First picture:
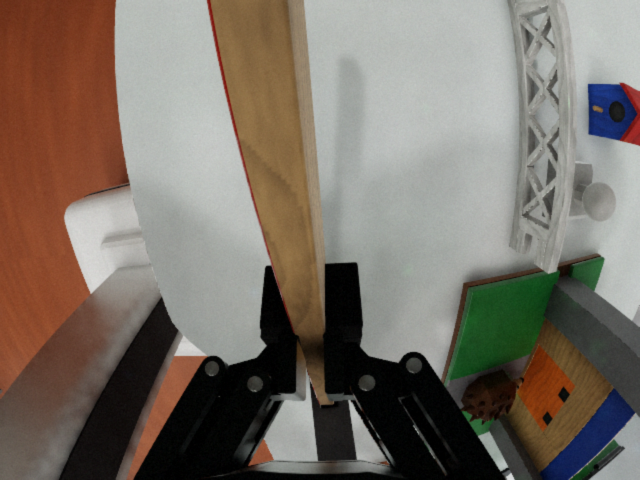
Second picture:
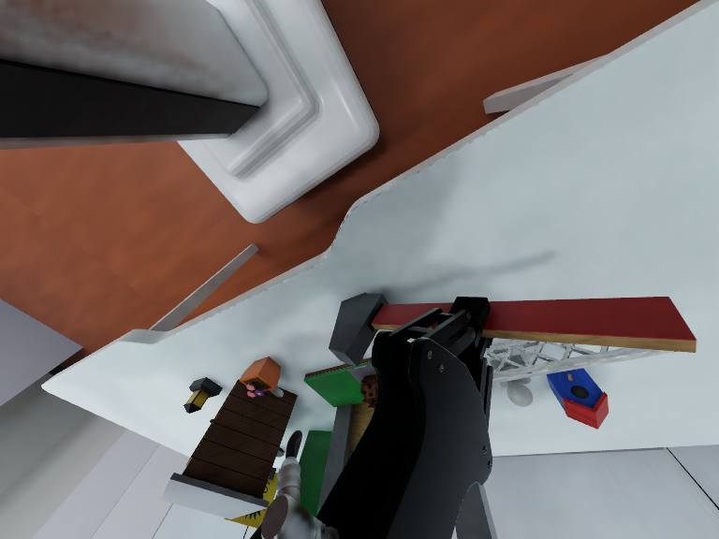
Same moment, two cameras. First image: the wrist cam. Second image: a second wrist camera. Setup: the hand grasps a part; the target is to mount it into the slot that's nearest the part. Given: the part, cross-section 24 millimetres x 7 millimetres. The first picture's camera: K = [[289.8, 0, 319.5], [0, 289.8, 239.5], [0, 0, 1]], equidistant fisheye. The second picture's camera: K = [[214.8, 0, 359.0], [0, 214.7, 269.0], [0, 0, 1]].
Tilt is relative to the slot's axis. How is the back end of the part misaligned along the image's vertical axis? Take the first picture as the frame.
Tilted up

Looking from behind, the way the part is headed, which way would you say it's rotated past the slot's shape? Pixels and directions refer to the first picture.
Clockwise.
